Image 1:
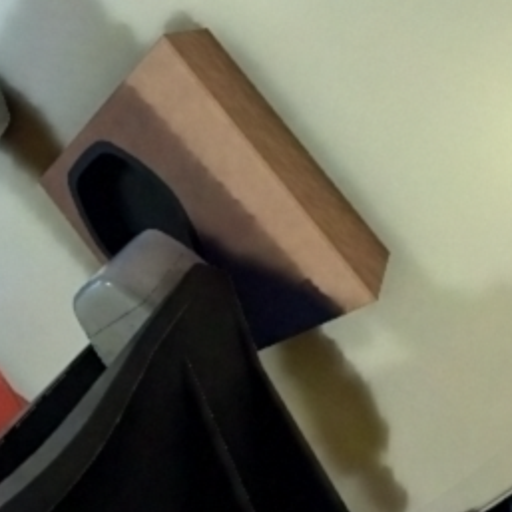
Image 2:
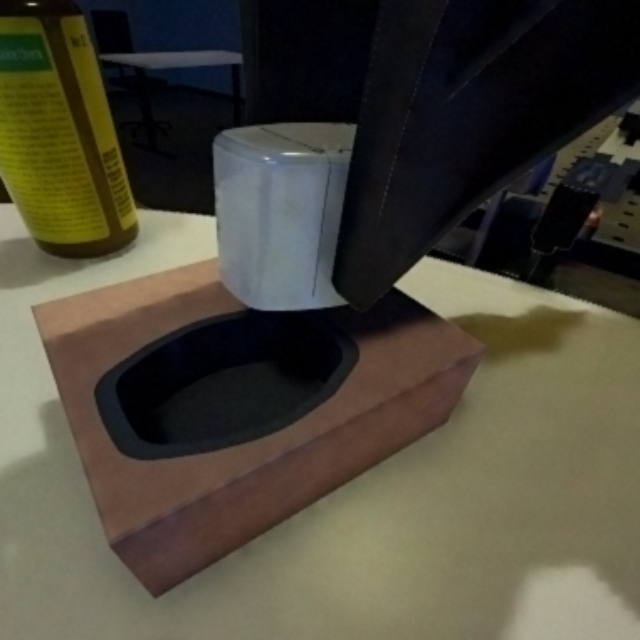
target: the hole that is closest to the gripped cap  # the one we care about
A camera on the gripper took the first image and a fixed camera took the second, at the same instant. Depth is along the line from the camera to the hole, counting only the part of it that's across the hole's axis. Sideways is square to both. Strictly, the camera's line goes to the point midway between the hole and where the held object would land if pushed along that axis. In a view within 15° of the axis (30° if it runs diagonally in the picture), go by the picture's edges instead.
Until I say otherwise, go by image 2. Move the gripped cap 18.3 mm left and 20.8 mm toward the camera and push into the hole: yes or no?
No. Tilt the gripped cap's back end 3° left and 3° toward the camera, pivoting on its leading end. Then make that move, and guide it straight in.
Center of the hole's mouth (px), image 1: (133, 223)
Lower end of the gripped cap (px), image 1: (182, 296)
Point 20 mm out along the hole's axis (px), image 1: (97, 249)
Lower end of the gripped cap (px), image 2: (315, 272)
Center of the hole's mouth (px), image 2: (235, 367)
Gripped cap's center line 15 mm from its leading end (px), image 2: (324, 204)
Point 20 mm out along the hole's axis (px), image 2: (226, 286)
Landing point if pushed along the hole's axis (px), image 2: (311, 313)
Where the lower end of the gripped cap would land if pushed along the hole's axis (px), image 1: (199, 277)
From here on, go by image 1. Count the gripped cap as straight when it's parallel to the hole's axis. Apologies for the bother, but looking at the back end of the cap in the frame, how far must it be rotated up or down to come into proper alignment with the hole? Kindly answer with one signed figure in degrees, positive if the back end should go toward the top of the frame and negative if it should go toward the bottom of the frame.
+4°
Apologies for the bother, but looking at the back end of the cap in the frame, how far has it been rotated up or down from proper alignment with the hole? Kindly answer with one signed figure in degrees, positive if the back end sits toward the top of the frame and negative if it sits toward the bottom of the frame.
-4°
